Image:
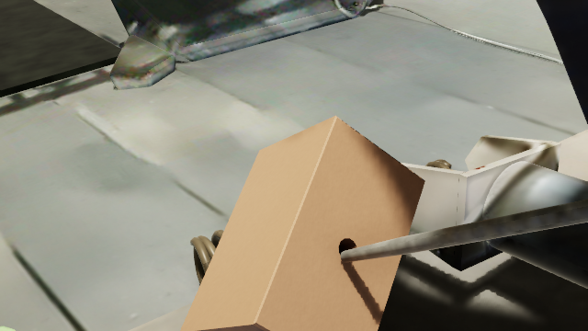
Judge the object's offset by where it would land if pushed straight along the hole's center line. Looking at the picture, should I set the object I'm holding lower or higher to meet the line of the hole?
higher
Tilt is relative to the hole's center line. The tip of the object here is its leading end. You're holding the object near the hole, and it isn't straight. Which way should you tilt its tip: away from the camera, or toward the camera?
away
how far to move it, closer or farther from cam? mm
farther, 2.3 mm
